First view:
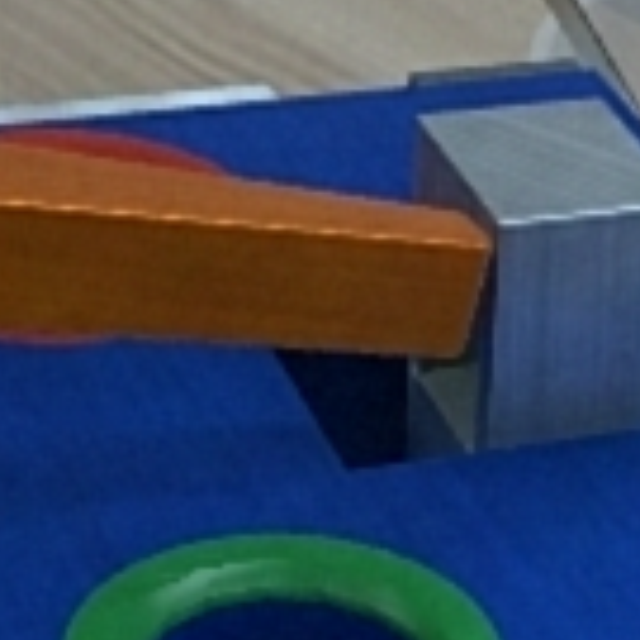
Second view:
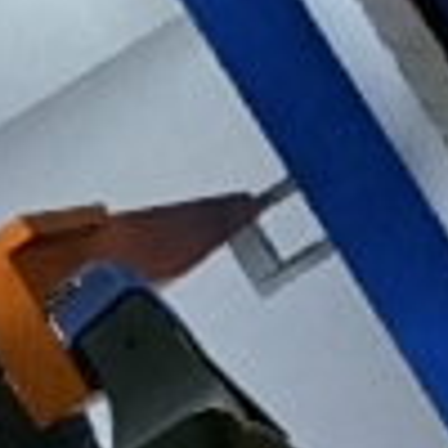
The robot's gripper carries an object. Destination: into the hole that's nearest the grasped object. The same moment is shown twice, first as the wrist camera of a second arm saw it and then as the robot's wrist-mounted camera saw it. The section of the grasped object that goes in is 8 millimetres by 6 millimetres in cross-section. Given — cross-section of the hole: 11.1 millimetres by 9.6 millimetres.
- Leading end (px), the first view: (467, 286)
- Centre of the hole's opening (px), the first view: (452, 333)
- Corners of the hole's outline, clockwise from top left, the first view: (430, 222), (480, 291), (473, 442), (425, 371)
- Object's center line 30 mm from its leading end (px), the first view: (34, 251)
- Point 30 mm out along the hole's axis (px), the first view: (25, 387)
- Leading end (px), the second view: (238, 214)
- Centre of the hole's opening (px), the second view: (294, 224)
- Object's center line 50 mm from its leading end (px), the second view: (140, 235)
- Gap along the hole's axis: 1.8 mm
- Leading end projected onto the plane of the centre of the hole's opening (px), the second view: (239, 213)
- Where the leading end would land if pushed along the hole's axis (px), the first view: (492, 283)
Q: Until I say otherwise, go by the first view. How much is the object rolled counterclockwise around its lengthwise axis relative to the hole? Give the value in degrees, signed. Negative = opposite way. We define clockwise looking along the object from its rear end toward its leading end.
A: 1
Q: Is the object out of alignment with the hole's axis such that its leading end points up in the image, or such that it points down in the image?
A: Down
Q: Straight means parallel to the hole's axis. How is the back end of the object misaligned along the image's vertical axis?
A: Tilted up
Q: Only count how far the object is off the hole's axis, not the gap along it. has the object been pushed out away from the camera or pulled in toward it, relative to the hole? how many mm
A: pulled in toward the camera, 9.5 mm
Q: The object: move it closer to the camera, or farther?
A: Farther
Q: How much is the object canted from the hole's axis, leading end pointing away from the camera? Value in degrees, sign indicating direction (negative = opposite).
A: 12
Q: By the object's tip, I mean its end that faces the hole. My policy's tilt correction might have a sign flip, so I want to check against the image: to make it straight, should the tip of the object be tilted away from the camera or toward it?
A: The tip should be tilted toward the camera.
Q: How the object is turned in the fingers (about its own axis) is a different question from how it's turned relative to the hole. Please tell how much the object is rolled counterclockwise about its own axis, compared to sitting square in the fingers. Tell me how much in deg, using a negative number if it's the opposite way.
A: -1
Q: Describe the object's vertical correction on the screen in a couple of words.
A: Move it down
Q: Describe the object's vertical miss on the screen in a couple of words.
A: Too far up
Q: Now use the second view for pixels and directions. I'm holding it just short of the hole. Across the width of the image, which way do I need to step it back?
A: To the right.
